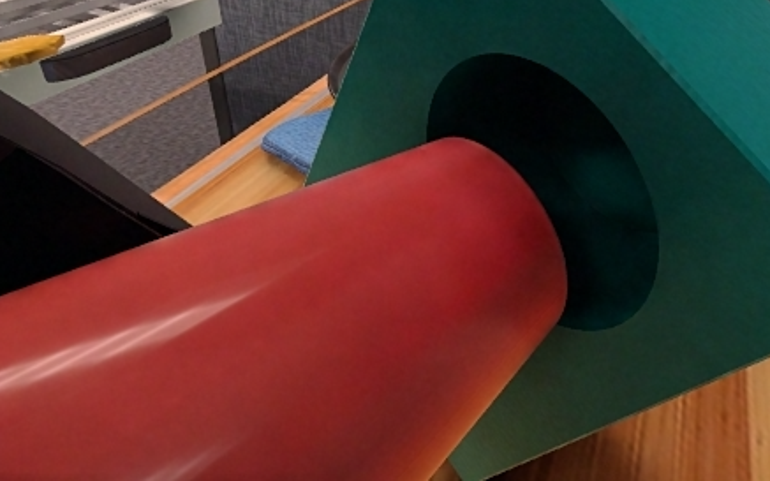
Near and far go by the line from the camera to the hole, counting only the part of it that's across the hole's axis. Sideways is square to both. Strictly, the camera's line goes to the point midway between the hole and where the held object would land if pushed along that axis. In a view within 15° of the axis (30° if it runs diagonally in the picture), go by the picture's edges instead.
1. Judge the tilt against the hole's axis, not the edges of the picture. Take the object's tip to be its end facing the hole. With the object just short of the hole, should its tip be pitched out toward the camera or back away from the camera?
Back away from the camera
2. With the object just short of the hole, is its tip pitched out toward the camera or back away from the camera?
Out toward the camera
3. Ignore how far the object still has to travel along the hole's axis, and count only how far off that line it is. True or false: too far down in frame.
True
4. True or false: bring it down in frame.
False
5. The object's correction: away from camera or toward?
Toward the camera.
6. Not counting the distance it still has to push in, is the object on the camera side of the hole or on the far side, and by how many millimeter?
On the far side, 10.3 mm.
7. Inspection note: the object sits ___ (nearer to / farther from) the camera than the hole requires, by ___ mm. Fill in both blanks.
Farther from, 10.3 mm
